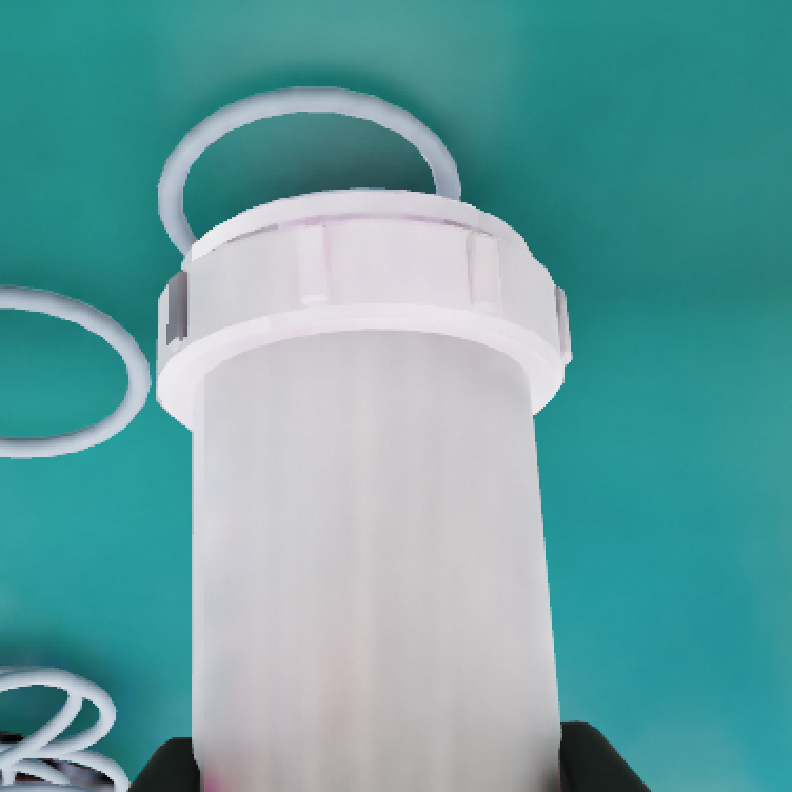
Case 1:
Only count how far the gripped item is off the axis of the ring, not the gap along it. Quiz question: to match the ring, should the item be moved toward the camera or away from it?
Away from it
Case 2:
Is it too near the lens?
Yes
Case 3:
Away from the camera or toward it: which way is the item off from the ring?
toward
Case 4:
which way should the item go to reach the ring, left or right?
left
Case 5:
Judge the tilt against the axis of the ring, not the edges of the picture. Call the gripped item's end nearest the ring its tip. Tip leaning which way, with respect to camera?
Toward the camera.
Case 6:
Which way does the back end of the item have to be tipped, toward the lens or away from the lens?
Toward the lens
